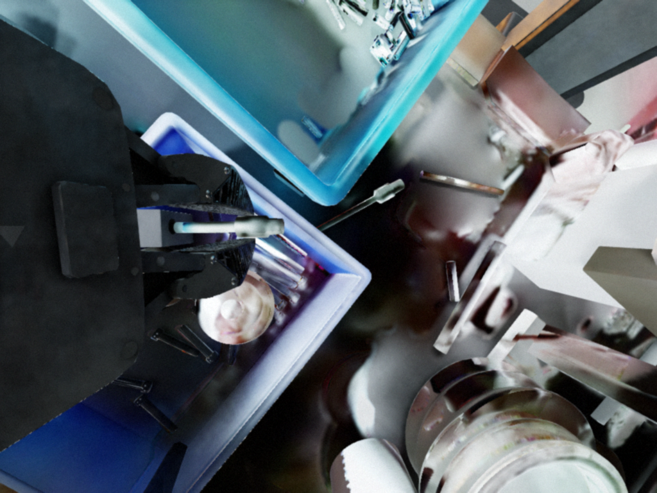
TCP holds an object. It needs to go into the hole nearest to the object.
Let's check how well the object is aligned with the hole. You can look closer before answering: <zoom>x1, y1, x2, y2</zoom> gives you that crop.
<zoom>140, 180, 240, 280</zoom>
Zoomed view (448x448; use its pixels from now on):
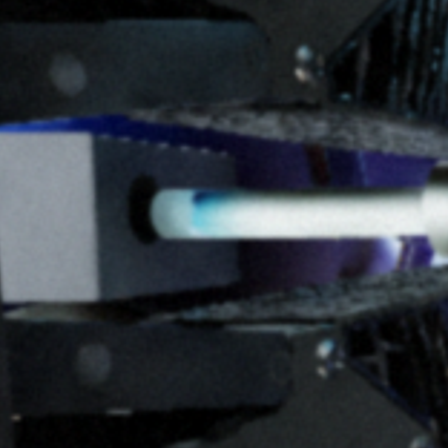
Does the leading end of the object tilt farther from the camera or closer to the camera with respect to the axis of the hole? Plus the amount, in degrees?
10.5° farther
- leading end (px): (167, 214)
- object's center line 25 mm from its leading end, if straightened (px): (310, 214)
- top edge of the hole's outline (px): (144, 173)
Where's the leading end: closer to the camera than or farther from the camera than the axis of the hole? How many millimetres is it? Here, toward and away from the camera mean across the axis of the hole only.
2.5 mm closer
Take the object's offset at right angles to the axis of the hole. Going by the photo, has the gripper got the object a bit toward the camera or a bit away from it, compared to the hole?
A bit toward the camera, 2.5 mm.
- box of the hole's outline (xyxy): [127, 173, 163, 244]
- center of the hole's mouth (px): (146, 209)
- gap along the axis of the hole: 4.8 mm
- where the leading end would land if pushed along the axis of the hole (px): (139, 214)
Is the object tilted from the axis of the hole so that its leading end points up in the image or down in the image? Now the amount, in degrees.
0.8° down
